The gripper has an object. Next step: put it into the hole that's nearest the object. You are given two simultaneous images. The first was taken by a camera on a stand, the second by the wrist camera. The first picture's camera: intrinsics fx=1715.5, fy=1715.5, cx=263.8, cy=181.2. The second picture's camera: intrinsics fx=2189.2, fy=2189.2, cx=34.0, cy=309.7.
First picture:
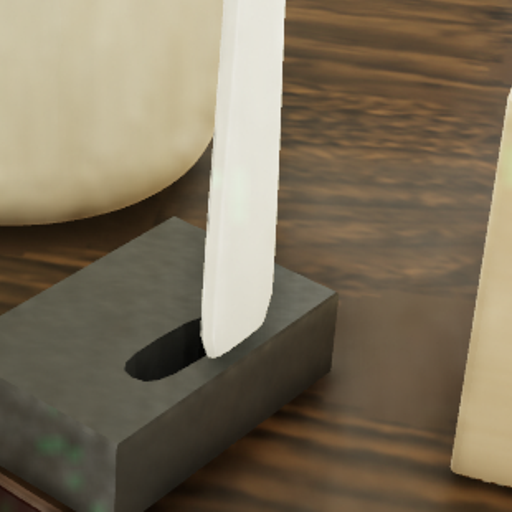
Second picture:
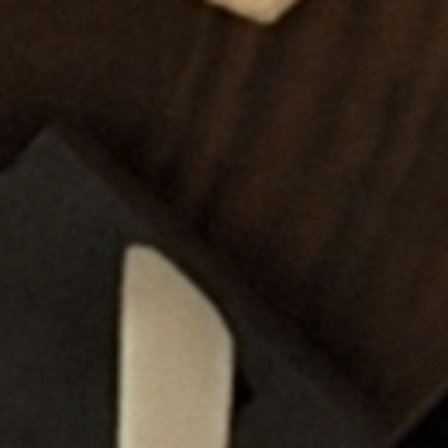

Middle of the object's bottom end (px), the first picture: [235, 336]
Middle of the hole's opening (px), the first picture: [180, 347]
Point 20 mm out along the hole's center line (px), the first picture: [186, 228]
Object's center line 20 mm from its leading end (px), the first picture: [241, 224]
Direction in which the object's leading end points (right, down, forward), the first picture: [-0.05, 0.82, 0.57]
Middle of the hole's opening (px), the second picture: [182, 357]
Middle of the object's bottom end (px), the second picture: [179, 289]
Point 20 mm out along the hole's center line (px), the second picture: [162, 398]
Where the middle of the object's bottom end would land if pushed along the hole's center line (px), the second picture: [181, 286]
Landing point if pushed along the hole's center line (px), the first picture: [234, 346]
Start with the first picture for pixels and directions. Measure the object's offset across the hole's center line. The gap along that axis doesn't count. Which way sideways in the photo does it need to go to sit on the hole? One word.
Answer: left
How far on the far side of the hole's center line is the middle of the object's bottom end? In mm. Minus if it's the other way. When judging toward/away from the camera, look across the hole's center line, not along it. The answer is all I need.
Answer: 1.1
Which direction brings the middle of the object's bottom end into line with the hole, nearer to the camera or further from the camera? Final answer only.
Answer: Nearer
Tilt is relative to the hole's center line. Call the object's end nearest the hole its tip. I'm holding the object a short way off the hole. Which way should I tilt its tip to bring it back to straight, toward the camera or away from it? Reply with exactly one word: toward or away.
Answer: toward
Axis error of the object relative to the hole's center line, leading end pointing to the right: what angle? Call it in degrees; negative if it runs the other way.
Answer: 1
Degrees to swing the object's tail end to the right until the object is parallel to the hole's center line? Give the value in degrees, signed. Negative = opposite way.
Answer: 1
